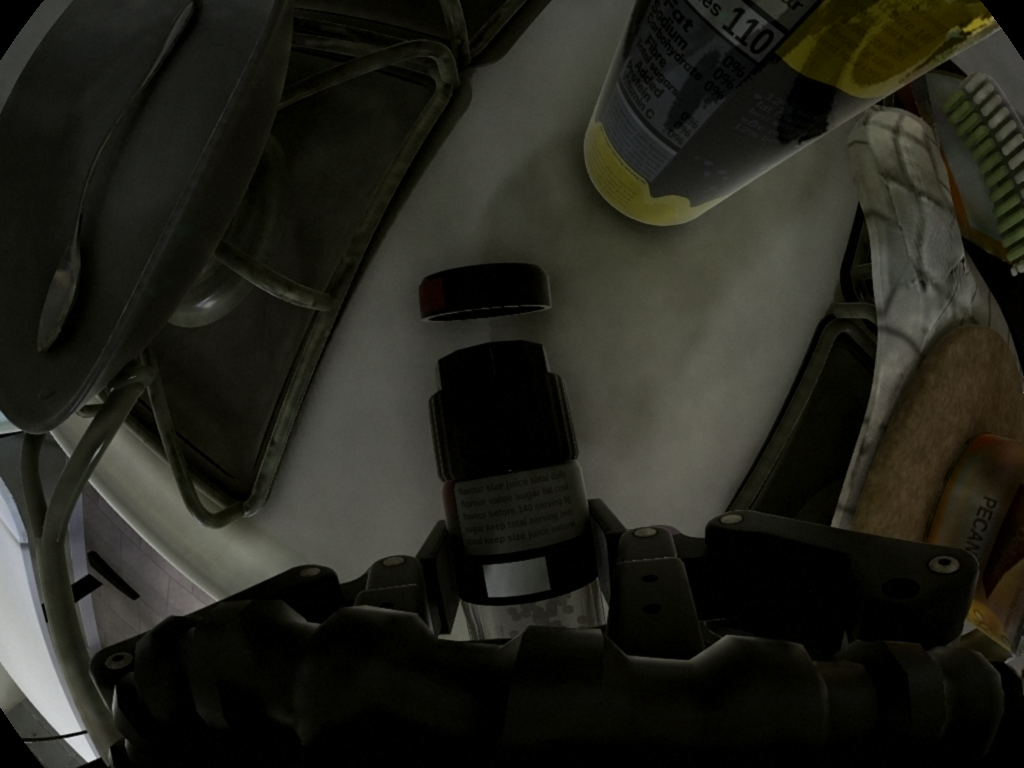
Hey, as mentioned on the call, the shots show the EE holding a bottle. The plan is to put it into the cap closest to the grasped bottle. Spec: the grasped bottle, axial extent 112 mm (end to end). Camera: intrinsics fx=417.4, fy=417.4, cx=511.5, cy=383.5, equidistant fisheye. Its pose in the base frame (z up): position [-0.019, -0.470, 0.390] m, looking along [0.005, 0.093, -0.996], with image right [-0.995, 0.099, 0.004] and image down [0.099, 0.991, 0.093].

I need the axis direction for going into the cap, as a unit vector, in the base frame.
[0.00, -1.00, 0.01]
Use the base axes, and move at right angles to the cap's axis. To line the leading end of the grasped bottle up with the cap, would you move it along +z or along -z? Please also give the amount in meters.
Hard to tell from this view: somewhere between 0.0080 m -z and 0.0070 m +z. A closer look or another angle would help.
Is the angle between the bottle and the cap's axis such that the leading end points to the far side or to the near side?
far side
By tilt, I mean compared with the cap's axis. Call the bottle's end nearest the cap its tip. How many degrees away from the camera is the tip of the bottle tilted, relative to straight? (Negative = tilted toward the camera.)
19°
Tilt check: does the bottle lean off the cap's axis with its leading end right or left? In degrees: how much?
left, 3°
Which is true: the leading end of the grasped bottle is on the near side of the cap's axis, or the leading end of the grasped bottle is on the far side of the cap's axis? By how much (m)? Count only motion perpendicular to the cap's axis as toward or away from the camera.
Unclear from this view: probably between 0.0090 m to the near side and 0.0090 m to the far side. A closer look or another angle would help.
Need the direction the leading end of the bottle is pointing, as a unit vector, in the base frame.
[0.08, -0.95, -0.31]
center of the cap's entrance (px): [486, 313]
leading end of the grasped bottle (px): [490, 360]
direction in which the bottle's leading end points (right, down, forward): [-0.17, -0.96, 0.22]
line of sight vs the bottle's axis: 73°
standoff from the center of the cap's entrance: 0.0148 m
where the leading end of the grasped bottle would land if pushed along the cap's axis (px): [485, 313]
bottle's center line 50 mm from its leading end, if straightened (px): [506, 509]
